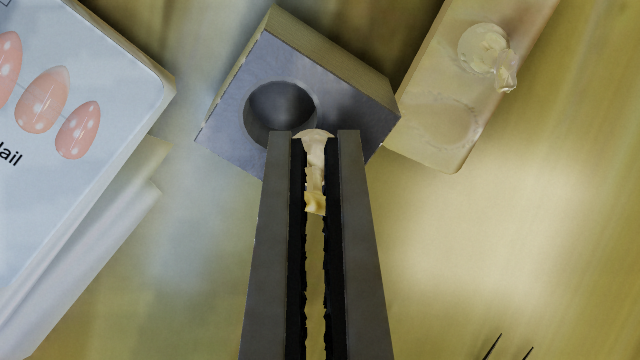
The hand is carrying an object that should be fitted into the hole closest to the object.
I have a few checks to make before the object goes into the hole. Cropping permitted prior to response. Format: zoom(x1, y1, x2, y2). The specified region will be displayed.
zoom(180, 10, 430, 260)
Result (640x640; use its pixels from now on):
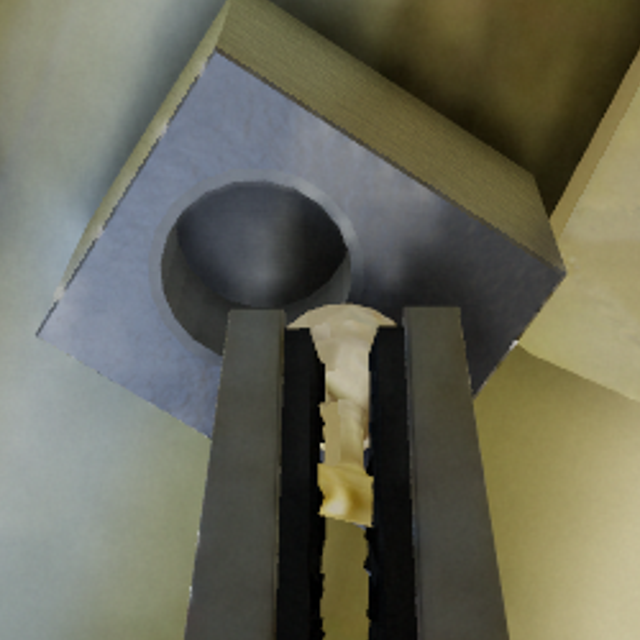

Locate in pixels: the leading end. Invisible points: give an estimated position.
(343, 369)

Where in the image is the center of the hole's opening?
(256, 273)

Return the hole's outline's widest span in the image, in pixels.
191

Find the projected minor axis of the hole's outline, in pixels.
180

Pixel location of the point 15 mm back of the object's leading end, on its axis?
(343, 457)

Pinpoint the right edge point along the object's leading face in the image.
(416, 374)

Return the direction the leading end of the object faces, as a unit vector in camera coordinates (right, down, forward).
[-0.01, -0.48, 0.88]

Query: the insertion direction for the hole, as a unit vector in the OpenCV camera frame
[0.00, -0.40, 0.92]

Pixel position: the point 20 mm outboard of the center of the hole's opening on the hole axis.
(242, 361)

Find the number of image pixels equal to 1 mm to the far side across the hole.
11.7

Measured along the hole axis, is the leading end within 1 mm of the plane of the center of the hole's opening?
yes

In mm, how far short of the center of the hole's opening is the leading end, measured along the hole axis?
0.8 mm

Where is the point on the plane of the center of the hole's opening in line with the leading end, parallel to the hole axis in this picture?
(343, 366)

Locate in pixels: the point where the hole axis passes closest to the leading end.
(255, 276)

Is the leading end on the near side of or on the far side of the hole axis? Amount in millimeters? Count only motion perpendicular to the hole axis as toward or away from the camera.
7.5 mm to the far side

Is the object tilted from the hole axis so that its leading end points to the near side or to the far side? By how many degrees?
5° to the near side

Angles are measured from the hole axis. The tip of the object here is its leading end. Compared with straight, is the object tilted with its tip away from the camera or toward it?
It's tilted with its tip toward the camera.

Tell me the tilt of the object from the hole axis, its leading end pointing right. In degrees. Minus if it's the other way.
-1
